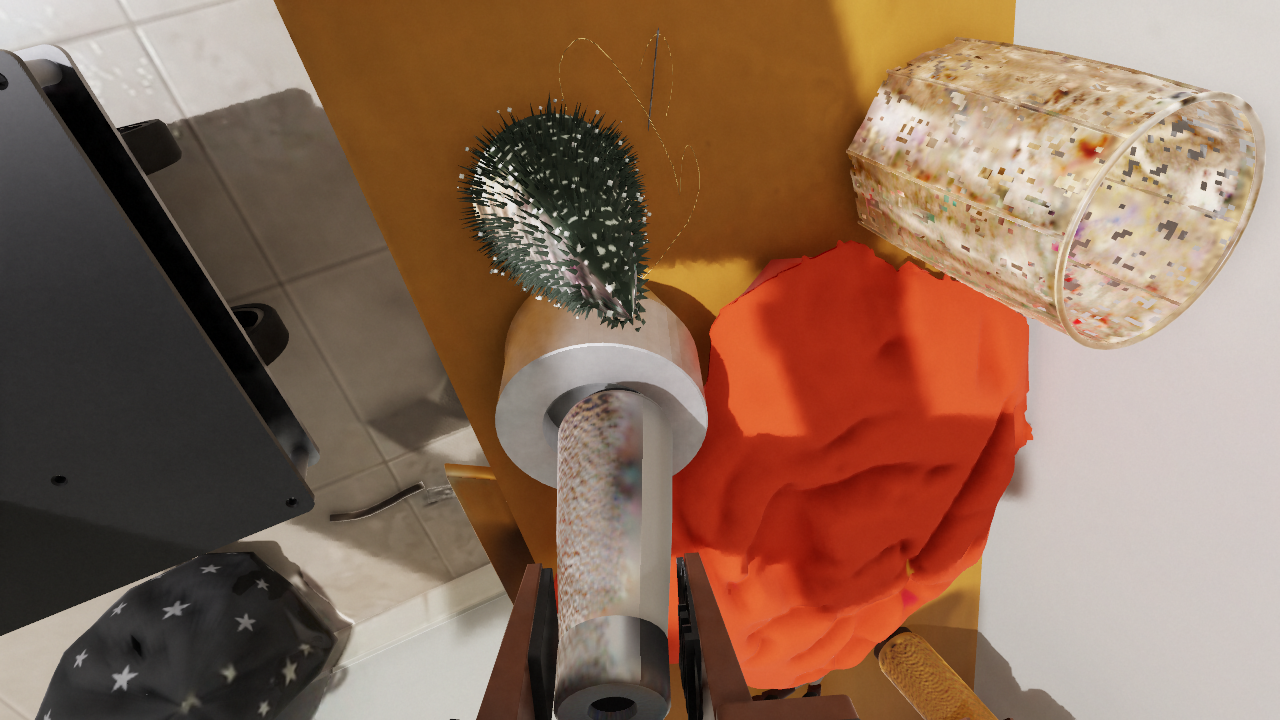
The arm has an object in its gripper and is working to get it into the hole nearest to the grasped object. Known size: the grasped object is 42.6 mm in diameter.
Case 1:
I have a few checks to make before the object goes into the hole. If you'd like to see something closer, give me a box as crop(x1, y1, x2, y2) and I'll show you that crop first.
crop(340, 110, 950, 720)
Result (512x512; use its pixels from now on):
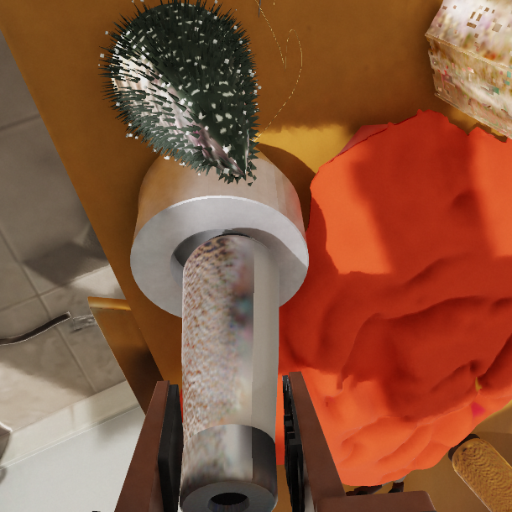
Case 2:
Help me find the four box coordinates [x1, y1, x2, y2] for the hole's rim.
[169, 229, 269, 300]
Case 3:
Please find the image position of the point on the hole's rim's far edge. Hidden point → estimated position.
(220, 300)
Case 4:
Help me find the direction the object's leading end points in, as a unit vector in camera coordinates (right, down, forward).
[-0.03, -0.59, 0.80]
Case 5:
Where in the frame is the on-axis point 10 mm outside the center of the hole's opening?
(220, 282)
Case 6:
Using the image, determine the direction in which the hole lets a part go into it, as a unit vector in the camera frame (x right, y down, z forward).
[-0.04, -0.63, 0.78]
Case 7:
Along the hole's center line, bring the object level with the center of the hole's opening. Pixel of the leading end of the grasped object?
(231, 251)
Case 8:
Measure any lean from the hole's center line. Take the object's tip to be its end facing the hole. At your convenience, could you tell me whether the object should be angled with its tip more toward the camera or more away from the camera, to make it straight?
Toward
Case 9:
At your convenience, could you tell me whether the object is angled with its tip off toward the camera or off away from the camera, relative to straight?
Away
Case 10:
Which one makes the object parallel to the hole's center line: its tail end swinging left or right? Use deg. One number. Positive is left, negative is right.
-1
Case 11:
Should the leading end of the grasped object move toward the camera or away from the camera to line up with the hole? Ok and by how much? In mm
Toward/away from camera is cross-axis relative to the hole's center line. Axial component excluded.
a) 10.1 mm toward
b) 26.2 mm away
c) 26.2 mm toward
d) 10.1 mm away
d
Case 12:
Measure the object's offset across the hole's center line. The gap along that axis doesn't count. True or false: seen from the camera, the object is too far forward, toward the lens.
True
